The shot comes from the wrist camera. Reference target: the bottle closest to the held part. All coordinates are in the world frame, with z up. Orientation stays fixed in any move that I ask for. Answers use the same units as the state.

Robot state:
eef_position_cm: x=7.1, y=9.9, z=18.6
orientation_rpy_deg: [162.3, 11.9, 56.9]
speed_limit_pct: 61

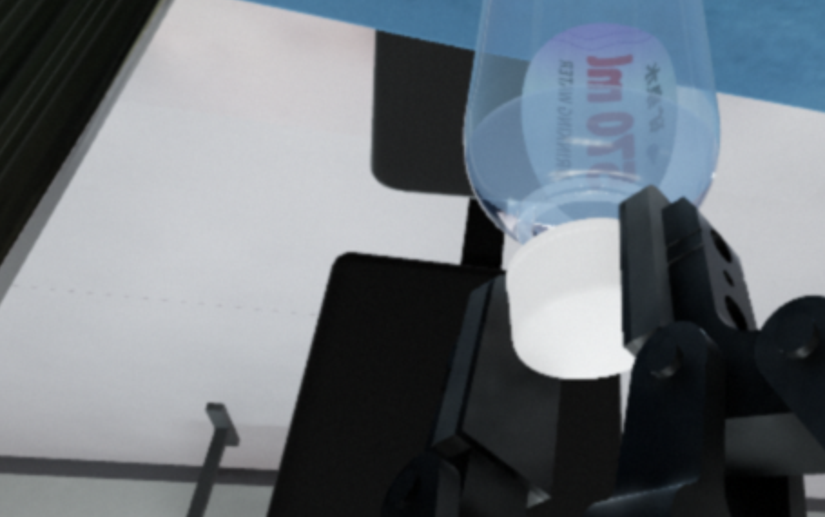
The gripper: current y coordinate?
9.9 cm
